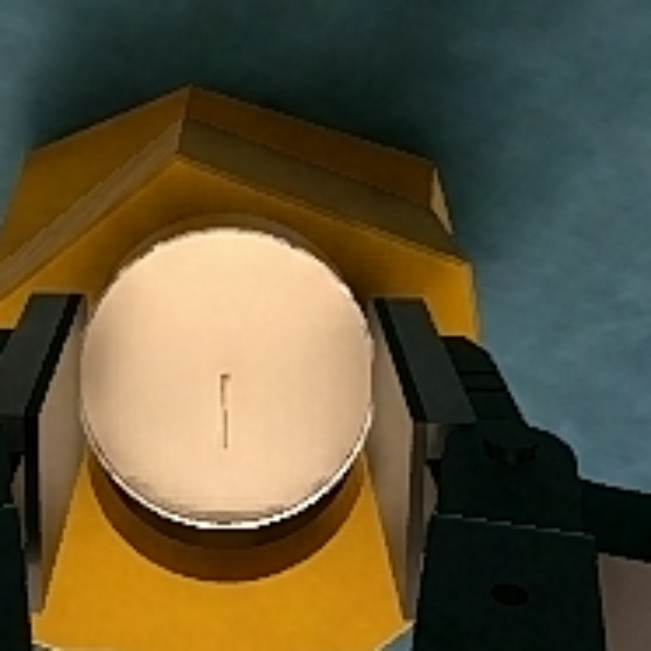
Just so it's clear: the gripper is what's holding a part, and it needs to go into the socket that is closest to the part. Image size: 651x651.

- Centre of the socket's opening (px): x=226, y=452
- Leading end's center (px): x=226, y=349
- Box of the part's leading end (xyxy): [89, 212, 363, 485]
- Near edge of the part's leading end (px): x=226, y=212
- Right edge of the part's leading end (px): x=363, y=349
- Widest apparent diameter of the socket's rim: 281 px
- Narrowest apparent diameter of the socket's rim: 264 px
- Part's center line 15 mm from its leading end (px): x=226, y=378
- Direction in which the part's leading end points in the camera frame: [0.01, -0.02, 1.00]
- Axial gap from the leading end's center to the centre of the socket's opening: 5 mm
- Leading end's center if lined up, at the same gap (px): x=226, y=467
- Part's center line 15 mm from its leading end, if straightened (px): x=226, y=393
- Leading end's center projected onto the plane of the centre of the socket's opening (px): x=226, y=337

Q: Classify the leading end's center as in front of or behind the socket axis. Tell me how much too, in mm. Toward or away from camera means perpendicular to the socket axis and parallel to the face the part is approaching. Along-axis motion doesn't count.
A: In front, 17 mm

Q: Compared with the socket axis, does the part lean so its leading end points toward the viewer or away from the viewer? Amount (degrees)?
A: Away, 7°

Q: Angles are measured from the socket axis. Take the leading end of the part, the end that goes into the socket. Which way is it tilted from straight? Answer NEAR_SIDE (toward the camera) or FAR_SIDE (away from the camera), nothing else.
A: FAR_SIDE
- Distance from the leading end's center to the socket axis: 17 mm
